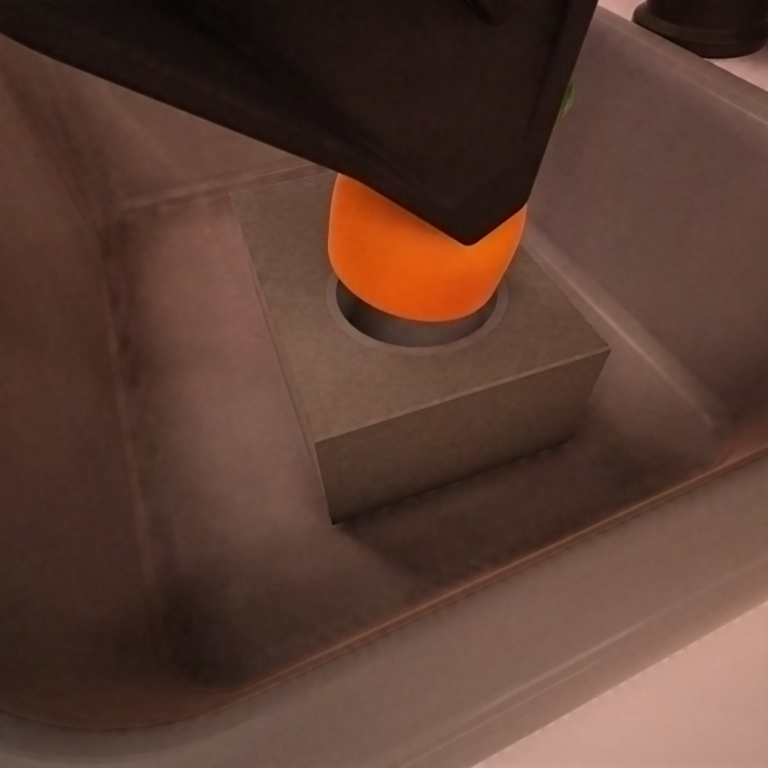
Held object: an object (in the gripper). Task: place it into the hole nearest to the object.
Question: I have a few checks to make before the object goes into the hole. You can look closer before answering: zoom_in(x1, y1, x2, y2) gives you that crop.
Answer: zoom_in(220, 150, 540, 470)
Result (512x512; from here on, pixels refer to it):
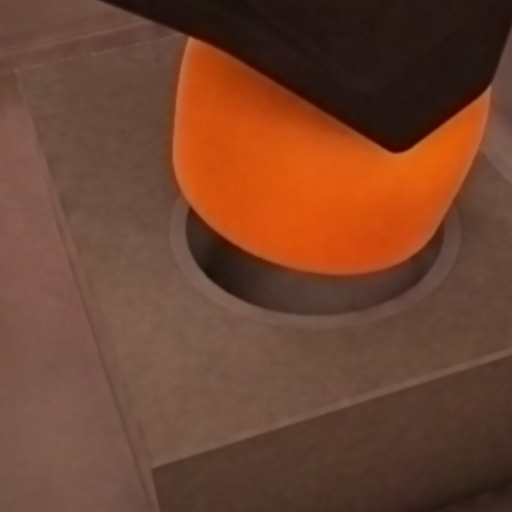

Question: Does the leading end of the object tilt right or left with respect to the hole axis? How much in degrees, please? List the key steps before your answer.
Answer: Leading end at [311, 170]
10 mm back along its center line: [329, 109]
If it were straight, that would be at [313, 104]
The difference has a component of 15.6 px right
At about 8.11 px/mm, that's 15.6 / 8.11 = 1.9 mm
Its back end leans asin(1.9 / 10) = 11° that way, so its leading end points left
Answer: left, 11°

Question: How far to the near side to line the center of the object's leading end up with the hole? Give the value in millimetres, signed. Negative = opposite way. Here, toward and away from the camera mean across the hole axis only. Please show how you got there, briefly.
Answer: Leading end at [311, 170], hole at [313, 220]
Gap along the axis ≈ 12.6 mm
Pushed straight in, it lands at [308, 240]
Its miss has a component of 20.3 px to the near side
Scale that way ≈ 4.65 px/mm
Offset = 20.3 / 4.65 = 4.4 mm
Answer: -4.4

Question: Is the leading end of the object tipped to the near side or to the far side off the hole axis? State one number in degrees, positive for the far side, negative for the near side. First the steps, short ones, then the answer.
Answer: If it were straight, the object would be seen about 52° from end-on
It's seen about 49° from end-on
Its back end leans 52 - 49 = 3° to the near side, so its leading end points to the far side
Answer: 3

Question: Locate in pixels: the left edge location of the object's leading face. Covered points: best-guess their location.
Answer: [172, 145]

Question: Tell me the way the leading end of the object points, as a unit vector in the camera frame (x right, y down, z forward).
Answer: [-0.17, 0.55, 0.82]
